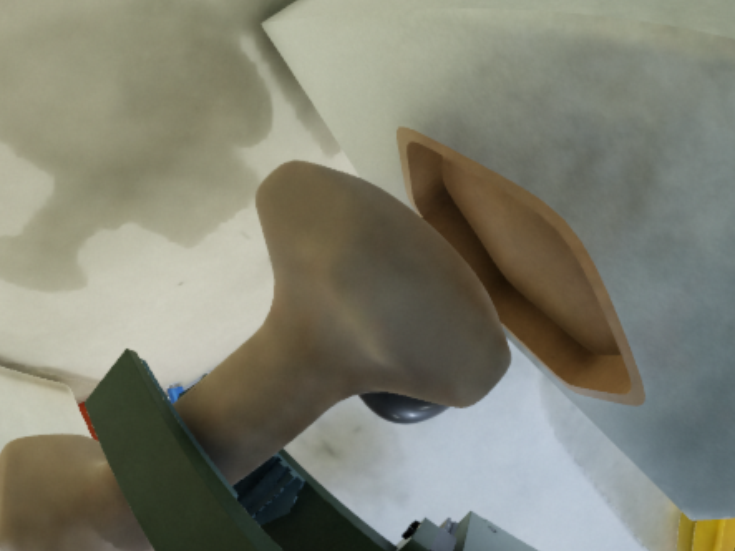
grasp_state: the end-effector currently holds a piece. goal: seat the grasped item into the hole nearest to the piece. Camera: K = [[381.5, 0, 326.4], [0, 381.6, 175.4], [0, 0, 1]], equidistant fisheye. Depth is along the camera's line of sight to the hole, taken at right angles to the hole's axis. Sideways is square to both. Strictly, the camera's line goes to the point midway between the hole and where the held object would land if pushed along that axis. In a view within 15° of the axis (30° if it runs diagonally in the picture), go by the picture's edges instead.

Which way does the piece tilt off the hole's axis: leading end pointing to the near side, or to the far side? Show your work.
If it were straight, the piece would be seen about 80° from end-on
It's seen about 78° from end-on
Its tail end leans 80 - 78 = 2° to the near side, so its leading end points to the far side
Answer: Far side
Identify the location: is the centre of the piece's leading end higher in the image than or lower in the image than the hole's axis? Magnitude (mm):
20.8 mm higher
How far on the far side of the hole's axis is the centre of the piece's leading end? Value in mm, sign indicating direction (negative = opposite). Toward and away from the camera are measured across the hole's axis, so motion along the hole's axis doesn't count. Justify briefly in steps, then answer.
Leading end at [424, 240], hole at [504, 281]
Gap along the axis ≈ 8.3 mm
Pushed straight in, it lands at [449, 219]
Its miss has a component of 2.7 px to the far side
Scale that way ≈ 1.03 px/mm
Offset = 2.7 / 1.03 = 2.6 mm
Answer: +2.6
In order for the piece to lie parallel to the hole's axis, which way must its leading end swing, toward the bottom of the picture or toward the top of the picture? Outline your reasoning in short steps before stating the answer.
Leading end at [424, 240]
50 mm back along its center line: [280, 380]
If it were straight, that would be at [264, 357]
The difference has a component of 28.4 px toward the bottom of the picture
At about 3.92 px/mm, that's 28.4 / 3.92 = 7.2 mm
Its tail end leans asin(7.2 / 50) = 8° that way, so its leading end points toward the top of the picture
Answer: Down
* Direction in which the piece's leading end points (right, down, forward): [0.71, -0.69, 0.15]
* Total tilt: 8°
